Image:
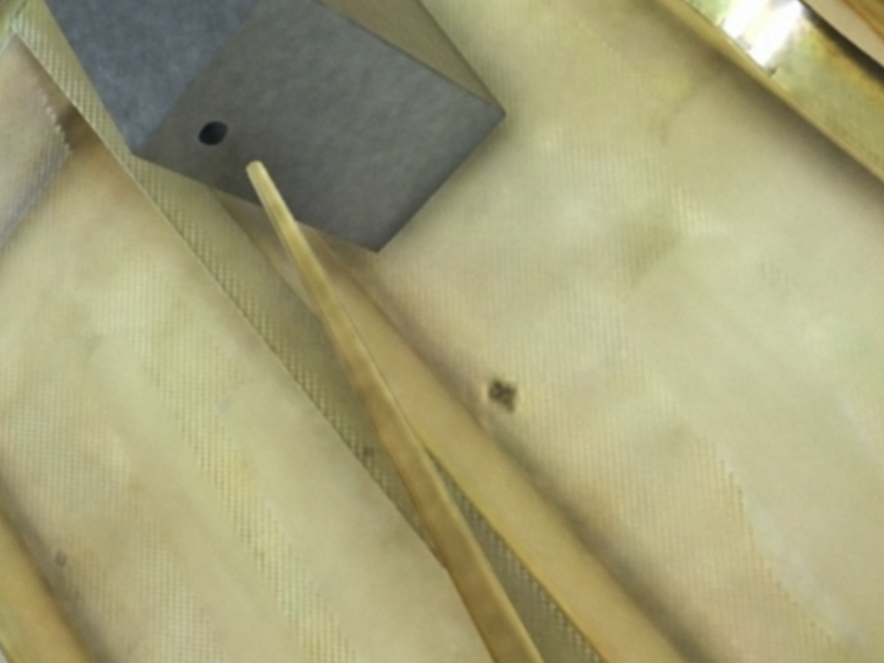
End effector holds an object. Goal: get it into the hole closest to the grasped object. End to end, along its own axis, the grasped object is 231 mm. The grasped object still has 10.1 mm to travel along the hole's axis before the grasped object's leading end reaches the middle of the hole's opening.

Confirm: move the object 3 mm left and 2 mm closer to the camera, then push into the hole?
Not yet. Tilt the object's back end 3° right, pivoting on its leading end. Then make that move, and guide it straight in.

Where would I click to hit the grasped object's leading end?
(254, 167)

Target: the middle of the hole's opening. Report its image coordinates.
(213, 133)

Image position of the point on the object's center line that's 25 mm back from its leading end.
(309, 269)

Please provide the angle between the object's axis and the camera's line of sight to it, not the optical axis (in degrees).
49

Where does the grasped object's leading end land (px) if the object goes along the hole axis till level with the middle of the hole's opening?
(231, 130)
